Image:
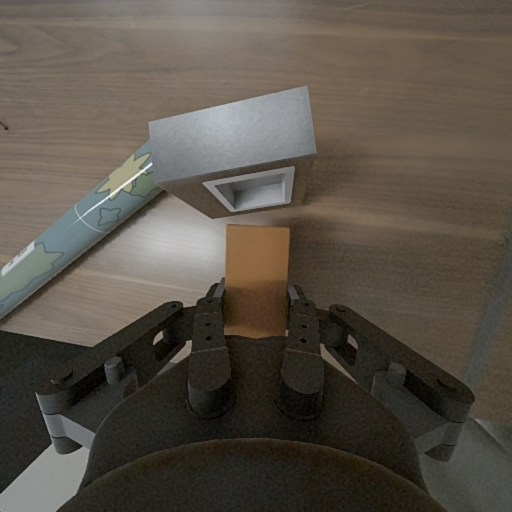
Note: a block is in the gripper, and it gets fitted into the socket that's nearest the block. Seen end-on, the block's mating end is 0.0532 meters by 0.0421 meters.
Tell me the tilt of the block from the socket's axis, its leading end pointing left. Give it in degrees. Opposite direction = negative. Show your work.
Leading end at (258,227)
50 mm back along its center line: (254,291)
If it were straight, that would be at (265,292)
The difference has a component of 11.6 px left
At about 1.29 px/mm, that's 11.6 / 1.29 = 9.0 mm
Its tail end leans asin(9.0 / 50) = 10° that way, so its leading end points right
=> -10
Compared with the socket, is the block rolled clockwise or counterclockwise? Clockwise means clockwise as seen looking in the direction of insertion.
Clockwise
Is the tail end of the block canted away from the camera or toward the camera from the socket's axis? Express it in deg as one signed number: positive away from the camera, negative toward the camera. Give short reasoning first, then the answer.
If it were straight, the block would be seen about 79° from end-on
It's seen about 87° from end-on
Its tail end leans 87 - 79 = 8° away from the camera, so its leading end points toward the camera
=> 8
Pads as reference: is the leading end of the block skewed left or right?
Right
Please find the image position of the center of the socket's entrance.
(255,194)
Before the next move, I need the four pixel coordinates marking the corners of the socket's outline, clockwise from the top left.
(213,185), (285,172), (284,201), (235,209)
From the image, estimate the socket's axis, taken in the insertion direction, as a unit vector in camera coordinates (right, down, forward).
[-0.12, -0.99, 0.05]
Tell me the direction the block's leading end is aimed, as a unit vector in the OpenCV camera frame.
[0.06, -0.99, -0.08]
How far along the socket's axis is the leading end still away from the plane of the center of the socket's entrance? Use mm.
25.7 mm
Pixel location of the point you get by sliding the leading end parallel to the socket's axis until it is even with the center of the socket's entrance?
(254,195)
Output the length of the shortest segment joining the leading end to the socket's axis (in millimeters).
1.0 mm
